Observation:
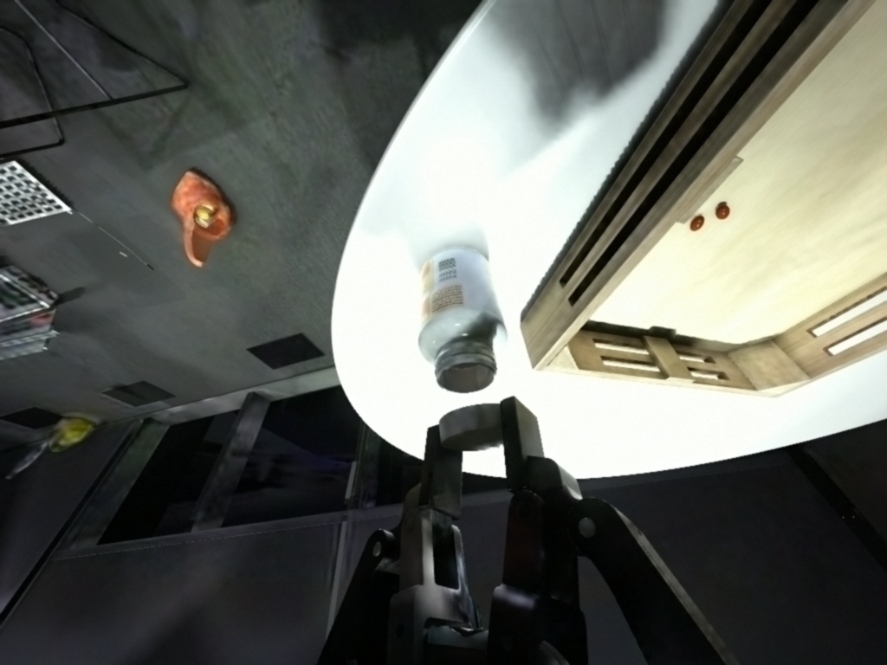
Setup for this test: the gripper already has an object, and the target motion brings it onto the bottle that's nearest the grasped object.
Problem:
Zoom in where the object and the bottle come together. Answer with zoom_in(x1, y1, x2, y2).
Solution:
zoom_in(400, 290, 580, 470)
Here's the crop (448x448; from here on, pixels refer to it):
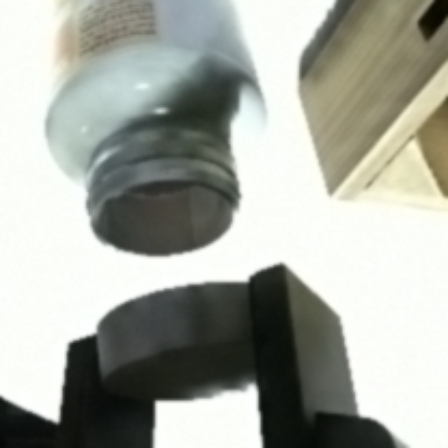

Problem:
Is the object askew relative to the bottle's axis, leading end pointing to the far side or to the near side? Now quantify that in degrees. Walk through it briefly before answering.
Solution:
If it were straight, the object would be seen about 66° from end-on
It's seen about 72° from end-on
Its back end leans 72 - 66 = 6° to the far side, so its leading end points to the near side
Answer: near side, 6°

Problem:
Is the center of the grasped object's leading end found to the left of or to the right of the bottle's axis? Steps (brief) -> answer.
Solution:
Leading end at [197, 319], bottle at [165, 222]
Gap along the axis ≈ 26.8 mm
Pushed straight on, it lands at [182, 204]
Its miss has a component of 19.1 px right
Scale that way ≈ 4.44 px/mm
Offset = 19.1 / 4.44 = 4.3 mm
Answer: right

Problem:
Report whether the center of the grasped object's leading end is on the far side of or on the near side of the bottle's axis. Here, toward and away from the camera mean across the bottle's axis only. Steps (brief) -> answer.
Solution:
Leading end at [197, 319], bottle at [165, 222]
Gap along the axis ≈ 26.8 mm
Pushed straight on, it lands at [182, 204]
Its miss has a component of 15.8 px to the near side
Scale that way ≈ 2.38 px/mm
Offset = 15.8 / 2.38 = 6.6 mm
Answer: near side

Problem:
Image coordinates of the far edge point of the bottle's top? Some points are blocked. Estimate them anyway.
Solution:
[170, 259]

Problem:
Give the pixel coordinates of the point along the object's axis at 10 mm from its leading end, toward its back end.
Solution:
[205, 371]

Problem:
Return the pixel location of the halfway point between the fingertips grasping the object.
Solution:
[198, 323]

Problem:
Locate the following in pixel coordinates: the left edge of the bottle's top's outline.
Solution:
[90, 230]

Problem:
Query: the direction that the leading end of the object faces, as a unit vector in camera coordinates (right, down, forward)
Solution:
[-0.09, -0.81, 0.57]

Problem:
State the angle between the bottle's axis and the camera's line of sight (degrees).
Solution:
59°

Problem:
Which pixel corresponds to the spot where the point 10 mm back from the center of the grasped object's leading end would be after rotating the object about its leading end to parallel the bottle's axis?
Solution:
[203, 369]
